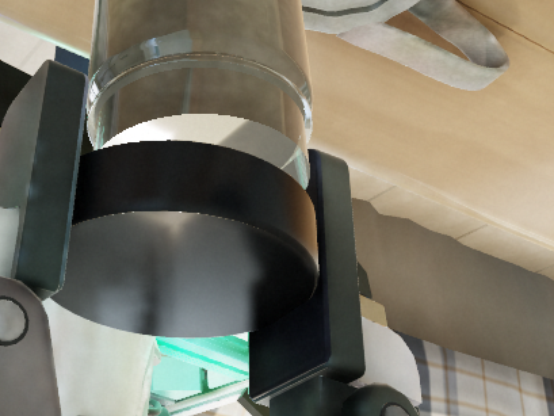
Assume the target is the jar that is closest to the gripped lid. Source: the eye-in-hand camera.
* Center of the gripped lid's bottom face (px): [174, 218]
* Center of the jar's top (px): [199, 178]
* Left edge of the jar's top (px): [90, 177]
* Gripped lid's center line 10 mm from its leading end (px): [172, 276]
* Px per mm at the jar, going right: 6.1
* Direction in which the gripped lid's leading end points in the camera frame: [0.08, -0.77, 0.64]
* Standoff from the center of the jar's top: 7.9 mm
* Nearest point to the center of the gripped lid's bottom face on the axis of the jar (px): [199, 221]
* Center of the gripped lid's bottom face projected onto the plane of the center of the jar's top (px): [174, 176]
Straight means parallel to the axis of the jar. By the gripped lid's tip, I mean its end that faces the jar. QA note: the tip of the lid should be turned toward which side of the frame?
Left
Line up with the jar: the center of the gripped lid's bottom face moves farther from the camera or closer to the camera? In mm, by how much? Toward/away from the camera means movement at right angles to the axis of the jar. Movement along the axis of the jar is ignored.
0.8 mm farther
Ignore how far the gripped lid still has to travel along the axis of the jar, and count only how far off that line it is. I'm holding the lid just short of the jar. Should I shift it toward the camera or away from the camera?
I should shift it away from the camera.
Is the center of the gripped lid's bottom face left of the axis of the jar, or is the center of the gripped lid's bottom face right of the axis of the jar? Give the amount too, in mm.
4.0 mm left
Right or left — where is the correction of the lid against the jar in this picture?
Right
